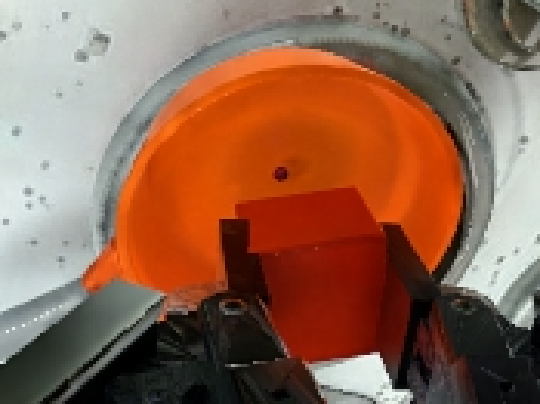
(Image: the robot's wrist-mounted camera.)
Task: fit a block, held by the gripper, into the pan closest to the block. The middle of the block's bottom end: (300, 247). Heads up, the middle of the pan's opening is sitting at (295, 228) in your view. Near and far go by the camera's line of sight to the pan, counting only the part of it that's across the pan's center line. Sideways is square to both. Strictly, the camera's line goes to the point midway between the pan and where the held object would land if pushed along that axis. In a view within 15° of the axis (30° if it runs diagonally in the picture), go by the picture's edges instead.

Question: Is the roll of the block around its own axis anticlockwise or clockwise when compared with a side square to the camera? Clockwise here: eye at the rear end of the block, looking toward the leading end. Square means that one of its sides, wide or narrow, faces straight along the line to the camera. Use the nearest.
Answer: Clockwise
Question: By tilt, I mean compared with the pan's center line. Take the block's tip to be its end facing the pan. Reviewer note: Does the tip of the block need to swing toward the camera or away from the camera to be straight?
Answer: The tip needs to swing 13° toward the camera.
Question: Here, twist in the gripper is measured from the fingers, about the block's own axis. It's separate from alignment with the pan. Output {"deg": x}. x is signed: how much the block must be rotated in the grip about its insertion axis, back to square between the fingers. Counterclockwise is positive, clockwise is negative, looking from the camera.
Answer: {"deg": -10}
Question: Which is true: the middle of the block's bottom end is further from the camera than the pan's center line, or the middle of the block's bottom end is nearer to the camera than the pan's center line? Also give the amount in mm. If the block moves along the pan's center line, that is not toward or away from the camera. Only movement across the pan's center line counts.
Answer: 0.0 mm
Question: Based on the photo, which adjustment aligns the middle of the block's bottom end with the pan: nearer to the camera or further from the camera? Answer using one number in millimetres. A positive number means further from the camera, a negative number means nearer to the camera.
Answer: 0.0
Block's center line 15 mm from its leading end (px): (310, 276)
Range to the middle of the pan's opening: 18.8 cm
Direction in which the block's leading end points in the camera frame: [0.02, -0.39, 0.92]
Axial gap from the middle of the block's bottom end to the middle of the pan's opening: 7.8 mm
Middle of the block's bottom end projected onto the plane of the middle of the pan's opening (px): (294, 228)
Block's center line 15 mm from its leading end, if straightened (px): (314, 287)
